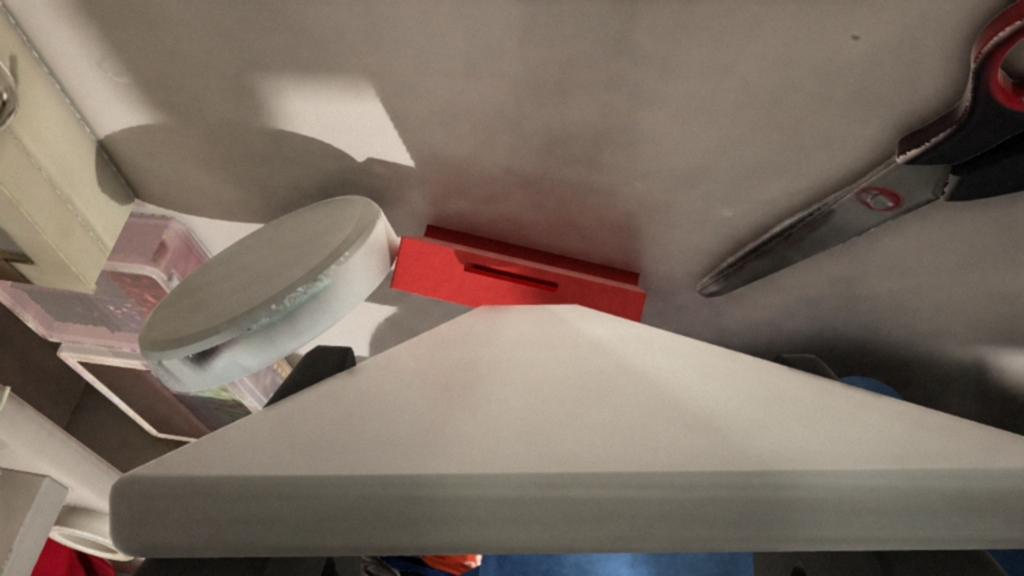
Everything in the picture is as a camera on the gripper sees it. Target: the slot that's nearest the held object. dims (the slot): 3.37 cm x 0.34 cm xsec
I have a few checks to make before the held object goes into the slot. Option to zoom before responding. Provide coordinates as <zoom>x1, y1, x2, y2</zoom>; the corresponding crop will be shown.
<zoom>390, 160, 650, 420</zoom>
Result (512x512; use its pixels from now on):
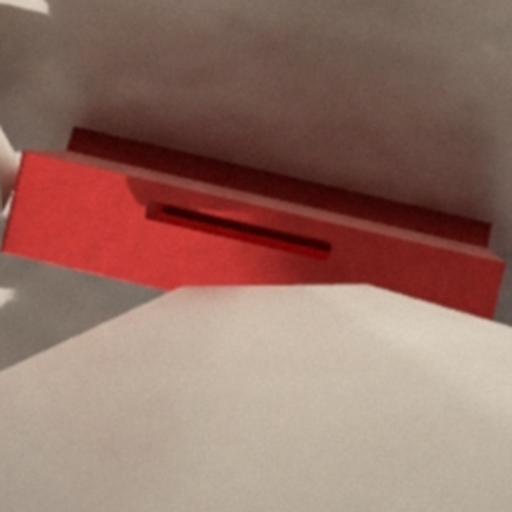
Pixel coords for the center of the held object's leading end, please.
(274, 293)
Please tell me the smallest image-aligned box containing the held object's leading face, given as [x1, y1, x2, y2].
[178, 284, 371, 301]
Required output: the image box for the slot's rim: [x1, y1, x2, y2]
[143, 199, 332, 261]
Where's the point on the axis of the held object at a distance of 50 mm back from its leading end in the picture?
(277, 300)
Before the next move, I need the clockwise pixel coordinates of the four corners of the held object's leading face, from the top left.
(178, 286), (370, 284), (371, 299), (178, 301)
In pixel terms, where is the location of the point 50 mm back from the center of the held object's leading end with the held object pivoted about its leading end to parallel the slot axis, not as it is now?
(260, 317)
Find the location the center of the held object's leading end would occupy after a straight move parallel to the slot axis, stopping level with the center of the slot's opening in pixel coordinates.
(277, 288)
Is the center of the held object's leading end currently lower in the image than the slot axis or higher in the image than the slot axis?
Lower
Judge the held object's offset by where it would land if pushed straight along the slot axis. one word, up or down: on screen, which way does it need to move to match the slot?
up
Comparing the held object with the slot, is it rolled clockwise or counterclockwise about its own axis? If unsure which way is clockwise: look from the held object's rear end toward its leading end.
Counterclockwise
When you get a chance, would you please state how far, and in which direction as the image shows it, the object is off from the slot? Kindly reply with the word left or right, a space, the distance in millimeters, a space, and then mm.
right 7.1 mm
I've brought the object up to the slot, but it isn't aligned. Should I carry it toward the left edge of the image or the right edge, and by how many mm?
The left edge, 7.1 mm
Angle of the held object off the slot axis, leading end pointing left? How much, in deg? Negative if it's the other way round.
3
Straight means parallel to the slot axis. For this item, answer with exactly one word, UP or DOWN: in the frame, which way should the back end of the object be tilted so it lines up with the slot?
DOWN
